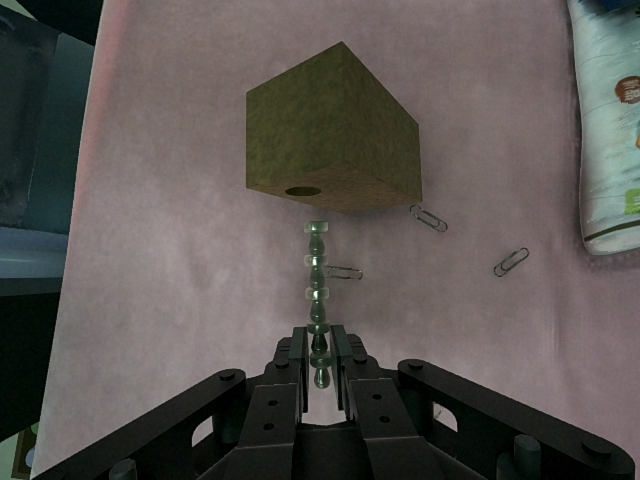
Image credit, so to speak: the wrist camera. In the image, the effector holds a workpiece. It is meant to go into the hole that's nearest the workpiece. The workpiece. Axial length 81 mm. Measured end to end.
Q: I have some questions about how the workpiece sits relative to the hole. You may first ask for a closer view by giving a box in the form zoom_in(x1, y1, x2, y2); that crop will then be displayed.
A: zoom_in(250, 150, 420, 320)
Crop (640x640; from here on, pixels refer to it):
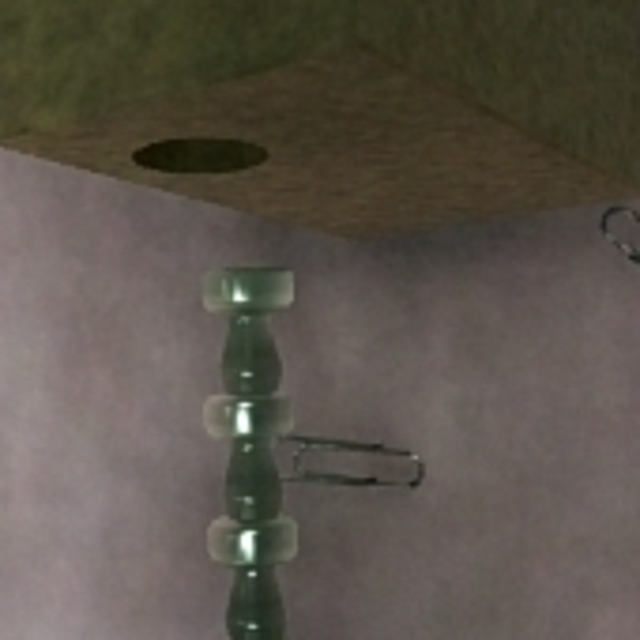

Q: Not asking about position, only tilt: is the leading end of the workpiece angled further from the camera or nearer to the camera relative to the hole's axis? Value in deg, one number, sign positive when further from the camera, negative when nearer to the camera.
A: -8

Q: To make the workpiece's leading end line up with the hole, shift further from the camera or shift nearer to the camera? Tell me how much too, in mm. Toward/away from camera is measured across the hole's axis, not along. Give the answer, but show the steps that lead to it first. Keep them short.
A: Leading end at (246, 268), hole at (200, 157)
Gap along the axis ≈ 13.7 mm
Pushed straight in, it lands at (244, 163)
Its miss has a component of 7.3 px further from the camera
Scale that way ≈ 2.02 px/mm
Offset = 7.3 / 2.02 = 3.6 mm
=> 3.6 mm nearer

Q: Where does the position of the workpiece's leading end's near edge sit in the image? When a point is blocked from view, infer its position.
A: (247, 267)

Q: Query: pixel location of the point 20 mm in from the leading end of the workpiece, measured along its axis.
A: (253, 424)

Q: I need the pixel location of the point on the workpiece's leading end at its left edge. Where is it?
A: (201, 270)

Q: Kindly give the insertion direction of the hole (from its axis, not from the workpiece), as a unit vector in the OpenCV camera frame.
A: [-0.02, -0.99, 0.11]

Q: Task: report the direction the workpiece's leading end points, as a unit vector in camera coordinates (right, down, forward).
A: [-0.04, -1.00, -0.04]
